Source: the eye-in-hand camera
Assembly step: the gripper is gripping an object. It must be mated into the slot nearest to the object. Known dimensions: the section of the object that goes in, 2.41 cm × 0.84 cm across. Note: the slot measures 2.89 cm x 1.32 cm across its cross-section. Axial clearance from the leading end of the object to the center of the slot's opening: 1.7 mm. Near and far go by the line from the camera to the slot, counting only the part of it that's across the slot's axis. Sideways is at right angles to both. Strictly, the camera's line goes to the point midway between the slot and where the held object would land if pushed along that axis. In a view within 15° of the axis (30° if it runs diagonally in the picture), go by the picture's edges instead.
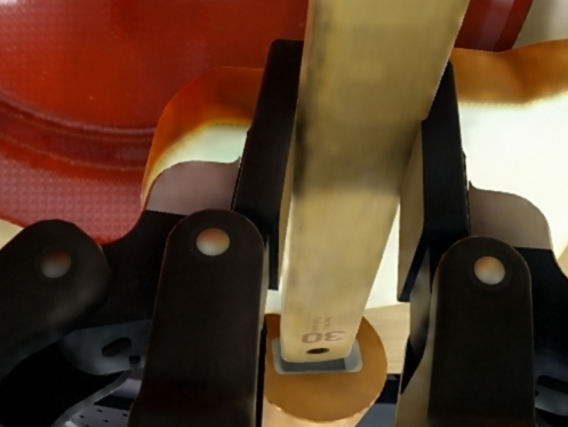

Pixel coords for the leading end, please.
[314, 352]
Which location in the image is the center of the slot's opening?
[317, 354]
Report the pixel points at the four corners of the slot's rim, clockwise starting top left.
[276, 339], [352, 338], [358, 369], [280, 372]
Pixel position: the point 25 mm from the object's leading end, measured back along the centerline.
[318, 330]
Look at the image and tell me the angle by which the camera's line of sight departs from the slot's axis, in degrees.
31
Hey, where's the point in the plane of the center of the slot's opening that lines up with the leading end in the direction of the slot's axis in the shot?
[313, 354]
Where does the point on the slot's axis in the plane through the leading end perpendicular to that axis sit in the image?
[318, 352]
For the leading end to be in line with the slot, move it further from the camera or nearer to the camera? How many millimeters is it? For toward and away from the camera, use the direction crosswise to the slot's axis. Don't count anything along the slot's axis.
0.6 mm further
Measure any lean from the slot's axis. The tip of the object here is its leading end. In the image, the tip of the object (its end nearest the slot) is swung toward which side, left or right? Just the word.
right
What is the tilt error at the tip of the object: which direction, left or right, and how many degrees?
Right, 5°
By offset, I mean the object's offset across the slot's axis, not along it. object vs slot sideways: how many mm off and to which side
1.3 mm, left
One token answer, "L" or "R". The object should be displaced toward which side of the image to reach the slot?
R
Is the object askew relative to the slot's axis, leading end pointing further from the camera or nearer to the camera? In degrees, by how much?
15° further
